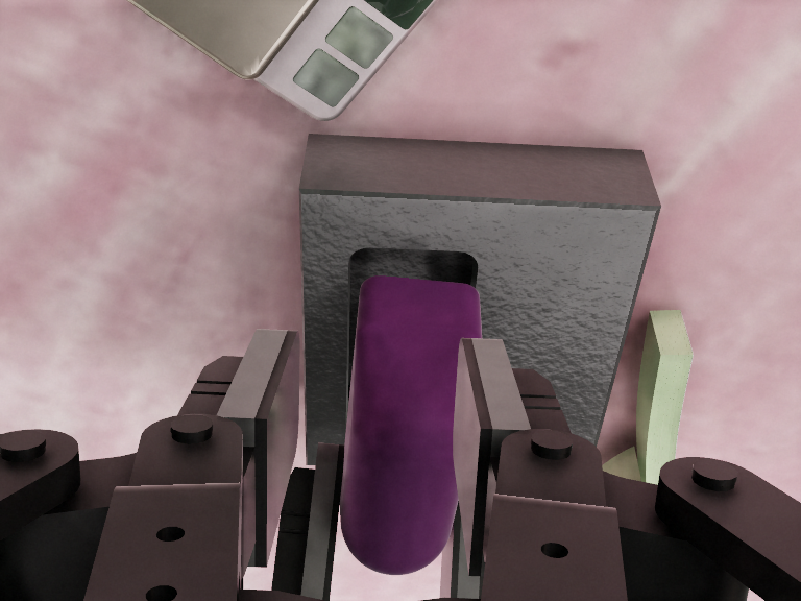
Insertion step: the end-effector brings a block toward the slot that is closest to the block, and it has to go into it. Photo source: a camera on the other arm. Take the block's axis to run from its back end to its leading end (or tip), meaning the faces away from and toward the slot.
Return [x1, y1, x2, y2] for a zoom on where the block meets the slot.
[170, 151, 620, 601]
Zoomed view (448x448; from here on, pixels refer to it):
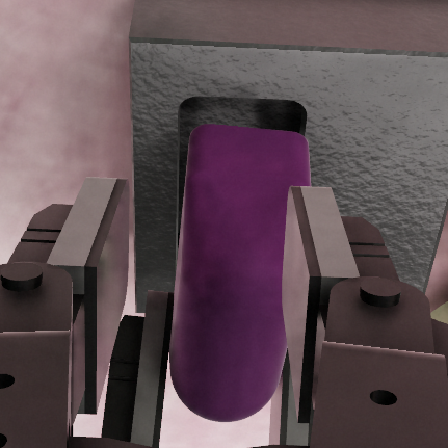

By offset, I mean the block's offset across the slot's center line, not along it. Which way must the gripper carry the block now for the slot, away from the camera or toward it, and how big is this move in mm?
Away from the camera, 2 mm.

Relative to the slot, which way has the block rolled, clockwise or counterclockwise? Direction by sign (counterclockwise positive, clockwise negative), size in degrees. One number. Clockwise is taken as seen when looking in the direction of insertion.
-3

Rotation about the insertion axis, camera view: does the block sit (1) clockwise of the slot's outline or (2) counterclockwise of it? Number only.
1

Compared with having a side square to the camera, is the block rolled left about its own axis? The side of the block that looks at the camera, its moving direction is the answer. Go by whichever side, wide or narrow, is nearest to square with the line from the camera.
No

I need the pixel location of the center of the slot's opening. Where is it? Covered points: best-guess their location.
(236, 201)

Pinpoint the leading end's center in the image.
(236, 226)

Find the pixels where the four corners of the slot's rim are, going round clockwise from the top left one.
(178, 94), (309, 100), (285, 291), (175, 286)

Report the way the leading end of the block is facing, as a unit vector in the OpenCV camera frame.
[0.03, -0.64, 0.77]

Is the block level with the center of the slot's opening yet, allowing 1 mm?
No

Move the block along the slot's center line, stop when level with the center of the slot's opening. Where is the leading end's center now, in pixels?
(236, 196)
